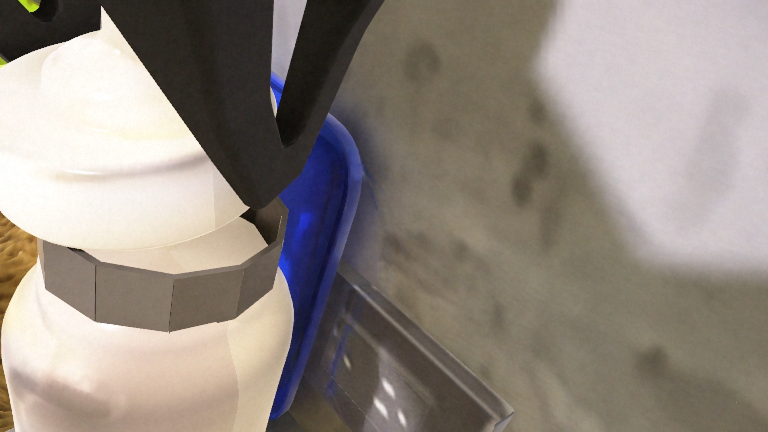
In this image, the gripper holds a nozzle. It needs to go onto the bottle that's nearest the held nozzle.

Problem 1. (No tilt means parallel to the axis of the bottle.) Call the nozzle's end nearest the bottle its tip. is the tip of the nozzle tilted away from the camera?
yes
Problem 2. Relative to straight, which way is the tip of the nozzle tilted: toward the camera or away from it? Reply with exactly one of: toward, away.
away
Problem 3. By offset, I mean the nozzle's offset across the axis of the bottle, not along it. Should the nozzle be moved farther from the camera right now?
No
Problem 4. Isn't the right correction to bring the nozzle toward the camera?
Yes
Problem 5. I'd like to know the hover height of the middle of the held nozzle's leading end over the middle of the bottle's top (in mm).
6
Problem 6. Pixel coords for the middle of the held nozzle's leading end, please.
(146, 161)
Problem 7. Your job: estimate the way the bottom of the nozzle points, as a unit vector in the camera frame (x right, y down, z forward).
[-0.20, 0.75, 0.63]
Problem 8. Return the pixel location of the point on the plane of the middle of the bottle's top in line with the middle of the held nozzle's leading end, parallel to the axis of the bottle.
(145, 183)
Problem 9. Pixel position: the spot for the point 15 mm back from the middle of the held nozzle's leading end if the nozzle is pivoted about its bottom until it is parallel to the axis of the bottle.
(150, 96)
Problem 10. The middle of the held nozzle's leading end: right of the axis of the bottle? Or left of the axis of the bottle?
left
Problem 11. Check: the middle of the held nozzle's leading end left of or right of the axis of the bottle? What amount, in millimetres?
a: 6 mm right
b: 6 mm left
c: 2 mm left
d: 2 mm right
b
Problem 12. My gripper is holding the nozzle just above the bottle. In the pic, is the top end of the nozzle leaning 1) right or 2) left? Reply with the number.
2
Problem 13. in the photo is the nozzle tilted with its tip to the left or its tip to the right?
right
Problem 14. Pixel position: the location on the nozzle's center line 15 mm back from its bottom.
(139, 99)
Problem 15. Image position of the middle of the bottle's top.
(173, 201)
